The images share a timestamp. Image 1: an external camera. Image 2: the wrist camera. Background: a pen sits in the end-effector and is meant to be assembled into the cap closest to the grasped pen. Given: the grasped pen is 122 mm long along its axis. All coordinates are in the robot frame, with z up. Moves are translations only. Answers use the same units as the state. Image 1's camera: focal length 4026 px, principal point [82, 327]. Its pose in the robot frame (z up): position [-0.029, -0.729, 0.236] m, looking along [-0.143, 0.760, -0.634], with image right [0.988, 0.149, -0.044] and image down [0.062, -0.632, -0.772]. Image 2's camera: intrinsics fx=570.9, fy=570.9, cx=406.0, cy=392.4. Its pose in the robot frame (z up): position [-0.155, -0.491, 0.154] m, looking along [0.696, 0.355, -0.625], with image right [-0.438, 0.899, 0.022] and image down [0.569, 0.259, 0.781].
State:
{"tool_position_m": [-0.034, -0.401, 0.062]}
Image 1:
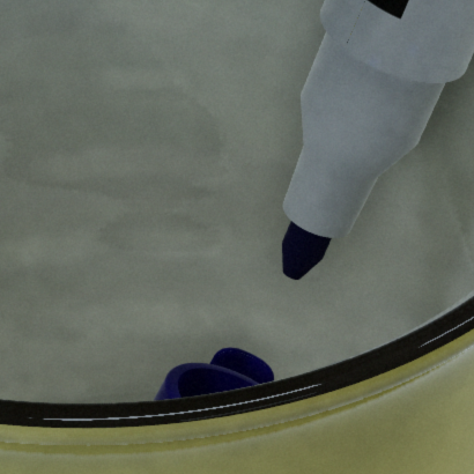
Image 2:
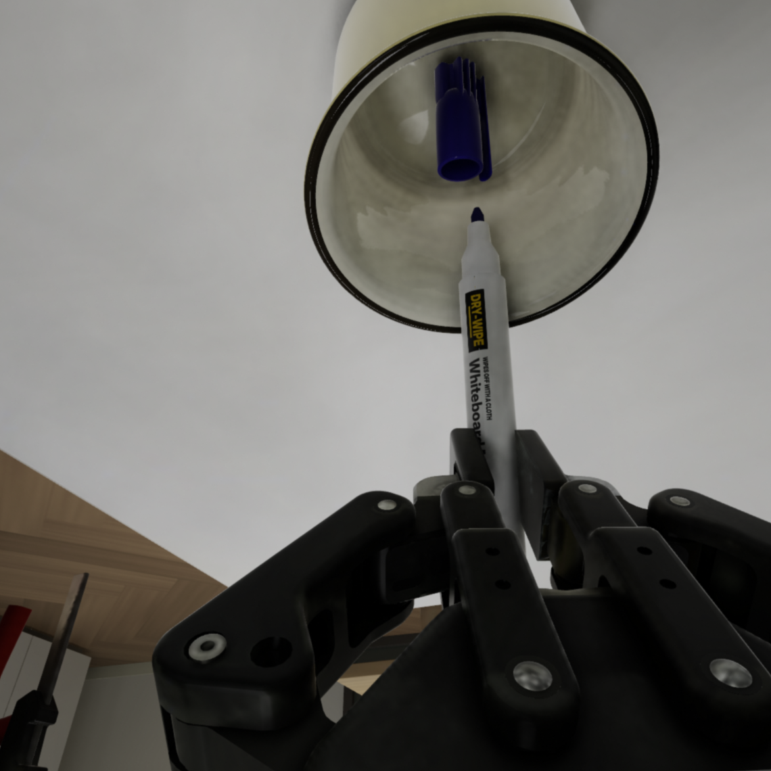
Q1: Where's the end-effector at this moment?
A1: [-0.034, -0.401, 0.062]
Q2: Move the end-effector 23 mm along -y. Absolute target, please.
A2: [-0.034, -0.424, 0.062]
